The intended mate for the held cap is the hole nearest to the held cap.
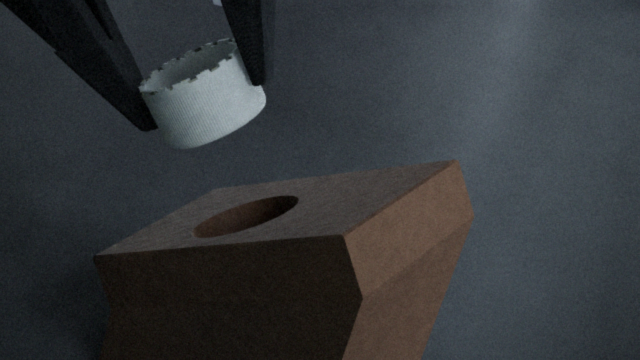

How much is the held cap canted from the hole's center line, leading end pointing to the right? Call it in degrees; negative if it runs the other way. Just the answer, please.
7.5
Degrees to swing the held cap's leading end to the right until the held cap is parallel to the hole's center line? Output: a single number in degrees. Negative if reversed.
-7.5
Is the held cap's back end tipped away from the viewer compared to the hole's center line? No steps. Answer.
No
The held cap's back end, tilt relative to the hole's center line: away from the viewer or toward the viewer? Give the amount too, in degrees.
Toward, 7.2 degrees
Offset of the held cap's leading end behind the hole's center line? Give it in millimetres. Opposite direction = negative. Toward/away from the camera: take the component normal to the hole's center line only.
-1.7
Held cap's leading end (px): [218, 123]
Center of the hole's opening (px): [245, 216]
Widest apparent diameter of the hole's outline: 112 px
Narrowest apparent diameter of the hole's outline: 25 px
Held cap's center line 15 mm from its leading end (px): [194, 75]
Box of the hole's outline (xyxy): [191, 195, 298, 237]
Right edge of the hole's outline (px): [298, 198]
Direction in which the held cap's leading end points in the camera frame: [0.40, 0.85, 0.34]
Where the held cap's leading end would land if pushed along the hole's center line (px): [248, 216]
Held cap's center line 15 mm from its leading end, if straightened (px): [201, 71]
